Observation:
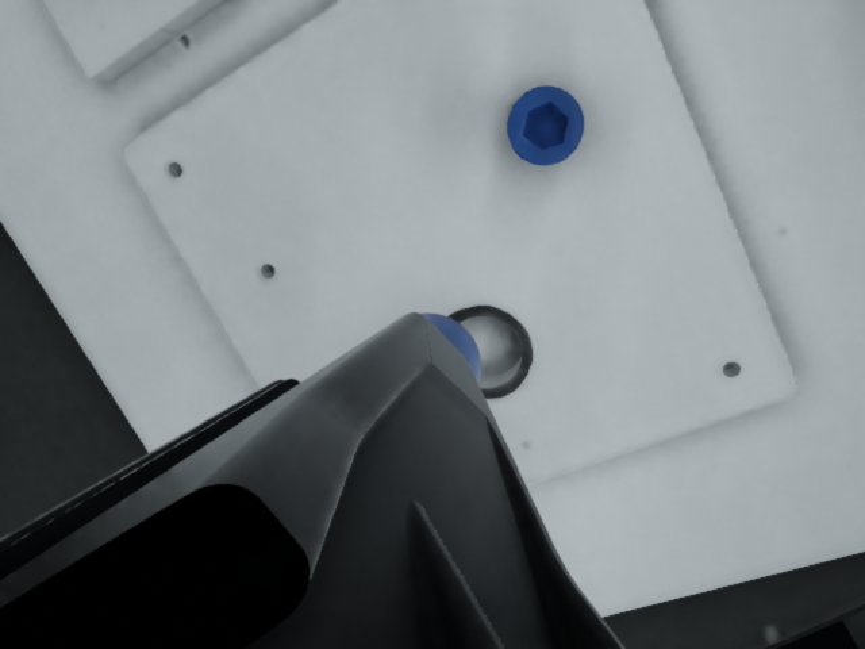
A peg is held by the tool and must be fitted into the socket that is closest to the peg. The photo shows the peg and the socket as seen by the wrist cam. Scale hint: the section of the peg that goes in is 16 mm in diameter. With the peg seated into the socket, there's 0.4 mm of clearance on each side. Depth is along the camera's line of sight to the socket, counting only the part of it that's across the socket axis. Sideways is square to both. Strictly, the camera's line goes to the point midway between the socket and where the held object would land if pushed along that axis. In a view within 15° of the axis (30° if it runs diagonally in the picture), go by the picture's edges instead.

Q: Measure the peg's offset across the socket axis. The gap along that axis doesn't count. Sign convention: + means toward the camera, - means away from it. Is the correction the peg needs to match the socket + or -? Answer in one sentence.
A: The correction is -.
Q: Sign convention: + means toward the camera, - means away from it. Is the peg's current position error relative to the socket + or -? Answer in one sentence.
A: The error is +.
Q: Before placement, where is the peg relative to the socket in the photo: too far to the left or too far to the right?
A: It's too far to the left.
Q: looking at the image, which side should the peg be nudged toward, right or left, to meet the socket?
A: right
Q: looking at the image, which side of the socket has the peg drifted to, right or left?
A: left
